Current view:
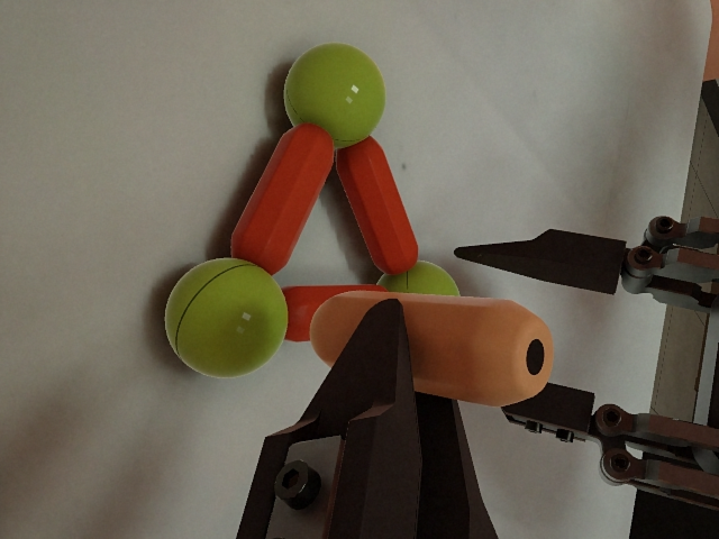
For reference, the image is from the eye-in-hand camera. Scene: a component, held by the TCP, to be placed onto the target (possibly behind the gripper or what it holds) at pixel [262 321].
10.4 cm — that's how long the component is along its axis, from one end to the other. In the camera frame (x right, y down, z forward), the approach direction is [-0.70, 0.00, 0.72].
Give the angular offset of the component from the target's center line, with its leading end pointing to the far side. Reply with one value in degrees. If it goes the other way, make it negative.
-1
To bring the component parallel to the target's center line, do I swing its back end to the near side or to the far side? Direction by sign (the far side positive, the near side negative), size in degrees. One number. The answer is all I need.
-1
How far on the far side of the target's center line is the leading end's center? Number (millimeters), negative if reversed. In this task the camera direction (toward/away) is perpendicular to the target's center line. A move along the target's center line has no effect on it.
-4.1
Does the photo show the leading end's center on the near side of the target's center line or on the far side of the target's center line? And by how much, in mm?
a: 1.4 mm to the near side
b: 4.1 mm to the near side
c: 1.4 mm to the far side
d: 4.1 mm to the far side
b
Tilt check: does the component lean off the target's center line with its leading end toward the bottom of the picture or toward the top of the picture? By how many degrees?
1° up
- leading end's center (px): (260, 320)
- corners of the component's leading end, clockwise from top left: (220, 288), (287, 274), (296, 349), (231, 370)
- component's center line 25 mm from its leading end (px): (325, 329)
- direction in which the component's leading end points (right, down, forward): [-0.71, -0.02, 0.71]
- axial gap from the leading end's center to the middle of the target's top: 5.1 mm
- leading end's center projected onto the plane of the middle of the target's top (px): (249, 319)
